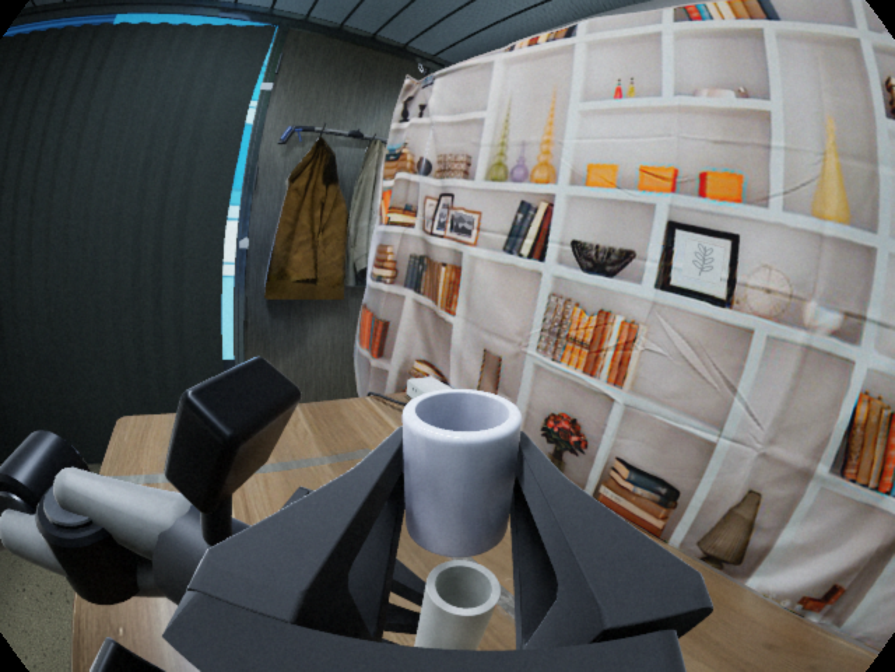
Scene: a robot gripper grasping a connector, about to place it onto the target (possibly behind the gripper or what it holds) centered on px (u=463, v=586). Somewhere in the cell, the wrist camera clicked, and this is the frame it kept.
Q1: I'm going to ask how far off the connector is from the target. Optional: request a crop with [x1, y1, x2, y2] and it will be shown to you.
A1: [240, 350, 550, 660]
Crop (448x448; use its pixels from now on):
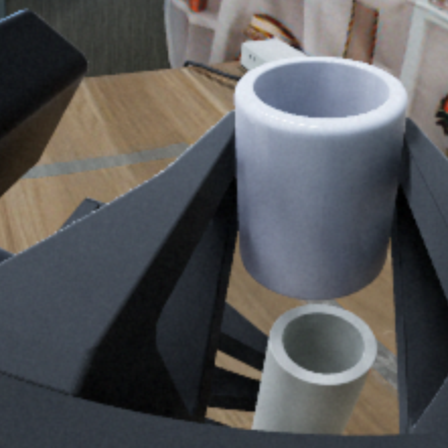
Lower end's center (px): (313, 251)
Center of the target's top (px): (323, 341)
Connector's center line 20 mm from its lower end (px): (317, 181)
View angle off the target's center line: 39 degrees
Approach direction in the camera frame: [-0.13, 0.96, 0.23]
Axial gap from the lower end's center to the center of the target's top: 21.9 mm
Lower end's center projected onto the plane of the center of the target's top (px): (300, 311)
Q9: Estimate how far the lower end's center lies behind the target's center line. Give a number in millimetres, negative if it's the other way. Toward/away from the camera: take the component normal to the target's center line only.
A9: 8.4
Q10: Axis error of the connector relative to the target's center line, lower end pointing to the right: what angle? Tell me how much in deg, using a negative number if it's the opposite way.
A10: 6
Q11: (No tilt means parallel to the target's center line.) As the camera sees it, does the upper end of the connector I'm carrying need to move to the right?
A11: Yes
